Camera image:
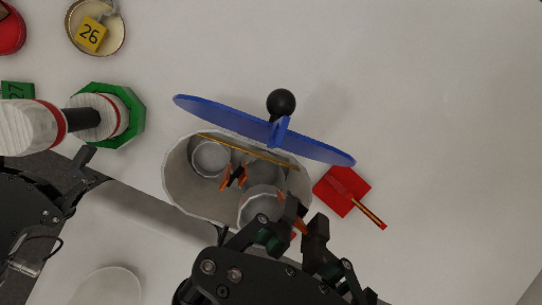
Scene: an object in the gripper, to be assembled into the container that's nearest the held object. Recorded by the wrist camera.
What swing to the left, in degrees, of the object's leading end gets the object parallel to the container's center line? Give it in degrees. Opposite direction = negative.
0
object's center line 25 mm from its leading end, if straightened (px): (266, 220)
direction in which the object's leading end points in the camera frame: [-0.08, -0.08, 0.99]

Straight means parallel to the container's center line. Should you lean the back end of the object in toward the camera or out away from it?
away
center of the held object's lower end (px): (263, 208)

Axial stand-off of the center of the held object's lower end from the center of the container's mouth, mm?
Unclear at this size: probably 67 to 102 mm. A closer look would settle it.
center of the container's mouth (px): (261, 180)
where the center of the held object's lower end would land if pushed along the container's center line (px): (257, 181)
